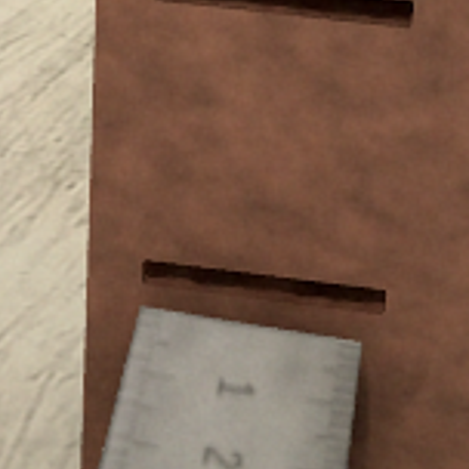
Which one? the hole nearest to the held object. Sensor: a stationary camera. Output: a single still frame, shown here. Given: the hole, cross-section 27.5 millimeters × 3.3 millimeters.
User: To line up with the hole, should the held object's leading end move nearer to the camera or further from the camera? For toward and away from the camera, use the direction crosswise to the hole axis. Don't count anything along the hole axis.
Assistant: nearer
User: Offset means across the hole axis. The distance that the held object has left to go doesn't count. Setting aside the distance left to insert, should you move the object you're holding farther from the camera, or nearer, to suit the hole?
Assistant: Nearer
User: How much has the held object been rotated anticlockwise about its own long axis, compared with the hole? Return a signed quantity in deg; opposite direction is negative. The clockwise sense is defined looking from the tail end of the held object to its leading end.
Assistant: -3
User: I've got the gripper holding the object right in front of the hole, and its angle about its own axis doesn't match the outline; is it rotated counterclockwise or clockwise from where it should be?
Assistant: It's rotated 3° clockwise from where it should be.
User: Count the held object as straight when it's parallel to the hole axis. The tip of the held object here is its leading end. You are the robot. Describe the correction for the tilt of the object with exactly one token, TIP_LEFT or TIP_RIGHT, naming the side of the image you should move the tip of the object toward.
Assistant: TIP_RIGHT
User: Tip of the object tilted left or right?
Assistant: Left
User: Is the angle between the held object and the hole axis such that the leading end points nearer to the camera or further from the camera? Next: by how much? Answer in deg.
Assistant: 10° nearer
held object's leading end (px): (250, 326)
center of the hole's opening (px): (263, 287)
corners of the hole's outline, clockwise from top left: (143, 259), (386, 290), (384, 315), (142, 284)
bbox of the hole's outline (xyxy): [142, 259, 386, 315]
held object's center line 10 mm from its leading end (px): (238, 391)
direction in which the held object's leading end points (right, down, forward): [0.14, -0.51, 0.85]
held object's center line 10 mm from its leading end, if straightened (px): (237, 378)
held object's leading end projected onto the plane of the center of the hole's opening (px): (252, 318)
